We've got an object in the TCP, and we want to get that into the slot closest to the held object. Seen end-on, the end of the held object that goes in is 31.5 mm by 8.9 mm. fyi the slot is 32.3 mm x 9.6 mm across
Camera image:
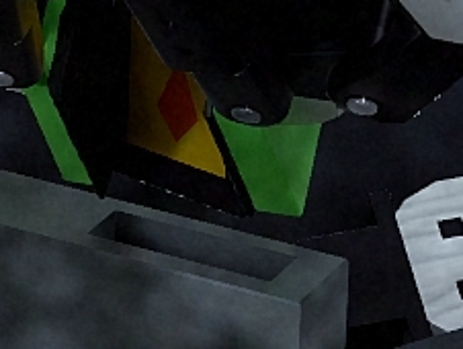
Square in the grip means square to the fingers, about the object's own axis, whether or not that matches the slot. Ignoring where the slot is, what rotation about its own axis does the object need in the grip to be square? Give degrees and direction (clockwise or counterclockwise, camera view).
22° counterclockwise
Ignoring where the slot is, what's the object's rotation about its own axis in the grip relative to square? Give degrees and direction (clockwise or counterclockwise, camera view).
22° clockwise
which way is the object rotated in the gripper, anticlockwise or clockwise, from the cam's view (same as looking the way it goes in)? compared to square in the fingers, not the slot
clockwise
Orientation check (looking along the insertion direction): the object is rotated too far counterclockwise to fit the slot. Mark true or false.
False
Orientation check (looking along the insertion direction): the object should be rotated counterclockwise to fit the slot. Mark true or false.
True
